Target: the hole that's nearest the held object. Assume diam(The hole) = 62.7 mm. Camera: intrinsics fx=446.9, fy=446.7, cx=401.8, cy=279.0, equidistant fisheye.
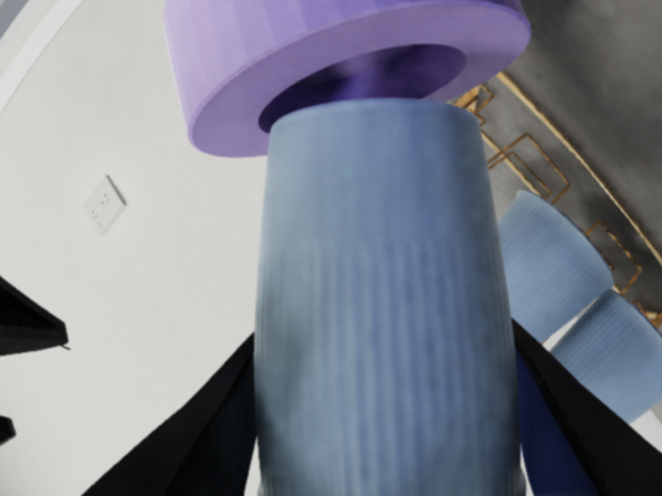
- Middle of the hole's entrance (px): [363, 94]
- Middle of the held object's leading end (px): [374, 124]
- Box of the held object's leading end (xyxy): [270, 96, 478, 143]
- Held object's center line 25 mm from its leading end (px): [378, 213]
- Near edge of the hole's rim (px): [350, 57]
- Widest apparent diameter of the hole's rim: 218 px
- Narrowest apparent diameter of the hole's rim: 64 px
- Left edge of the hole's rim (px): [263, 131]
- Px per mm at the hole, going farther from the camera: 1.0
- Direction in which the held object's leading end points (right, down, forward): [-0.04, -0.99, -0.12]
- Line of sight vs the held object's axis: 77°
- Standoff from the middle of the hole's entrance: 10.7 mm
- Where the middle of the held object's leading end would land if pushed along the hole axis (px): [363, 90]
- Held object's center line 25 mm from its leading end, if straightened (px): [402, 209]
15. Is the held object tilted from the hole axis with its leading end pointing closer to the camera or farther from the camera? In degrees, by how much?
0°
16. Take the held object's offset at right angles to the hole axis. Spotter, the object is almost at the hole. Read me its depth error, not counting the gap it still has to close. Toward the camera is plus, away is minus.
+4.3 mm
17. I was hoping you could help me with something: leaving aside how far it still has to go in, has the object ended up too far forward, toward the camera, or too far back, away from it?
forward
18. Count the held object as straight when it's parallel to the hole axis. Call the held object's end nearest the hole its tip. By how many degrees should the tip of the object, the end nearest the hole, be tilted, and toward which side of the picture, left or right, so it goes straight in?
16° to the left
